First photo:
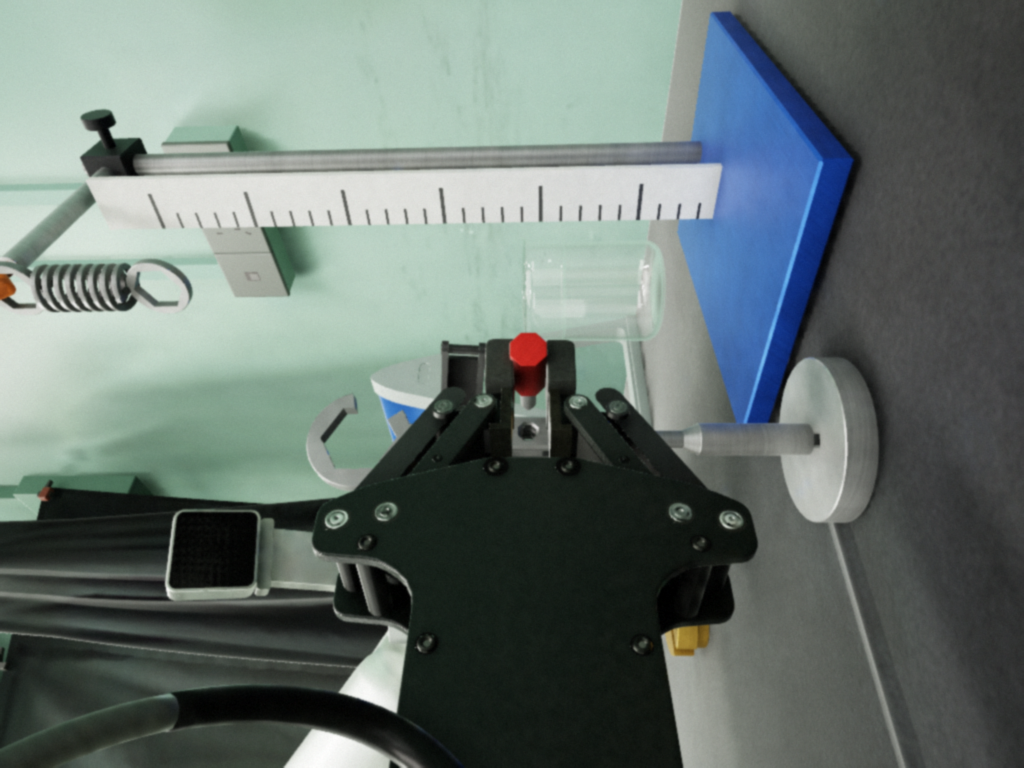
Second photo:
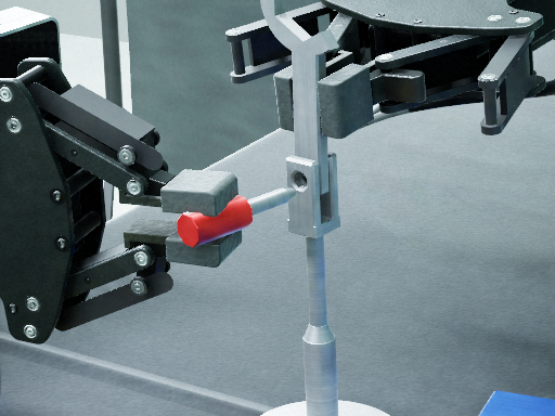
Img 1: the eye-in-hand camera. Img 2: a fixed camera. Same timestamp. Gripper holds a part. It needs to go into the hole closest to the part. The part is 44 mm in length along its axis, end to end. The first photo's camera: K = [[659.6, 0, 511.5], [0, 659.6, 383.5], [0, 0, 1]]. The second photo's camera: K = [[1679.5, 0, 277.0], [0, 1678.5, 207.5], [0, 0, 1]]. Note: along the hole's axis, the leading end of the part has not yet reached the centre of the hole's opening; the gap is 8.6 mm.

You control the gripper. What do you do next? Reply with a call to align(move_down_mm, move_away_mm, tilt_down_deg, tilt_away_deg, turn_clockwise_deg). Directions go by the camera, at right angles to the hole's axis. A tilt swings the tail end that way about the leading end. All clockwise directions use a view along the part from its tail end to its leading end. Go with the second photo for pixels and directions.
align(-2.5, 4.3, 3, -5, 0)
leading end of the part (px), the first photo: (528, 406)
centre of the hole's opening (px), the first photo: (528, 431)
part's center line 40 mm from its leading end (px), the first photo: (528, 354)
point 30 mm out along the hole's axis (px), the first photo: (528, 389)
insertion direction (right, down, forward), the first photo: [0.01, 0.48, 0.88]
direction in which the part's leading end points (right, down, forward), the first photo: [0.02, 0.39, 0.92]
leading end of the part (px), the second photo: (293, 192)
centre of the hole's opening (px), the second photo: (299, 180)
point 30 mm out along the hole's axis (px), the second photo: (236, 209)
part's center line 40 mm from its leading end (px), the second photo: (196, 227)
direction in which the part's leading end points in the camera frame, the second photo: [0.73, -0.27, 0.62]
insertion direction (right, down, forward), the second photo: [0.66, -0.30, 0.69]
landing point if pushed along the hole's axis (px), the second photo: (311, 184)
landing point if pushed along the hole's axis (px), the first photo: (528, 418)
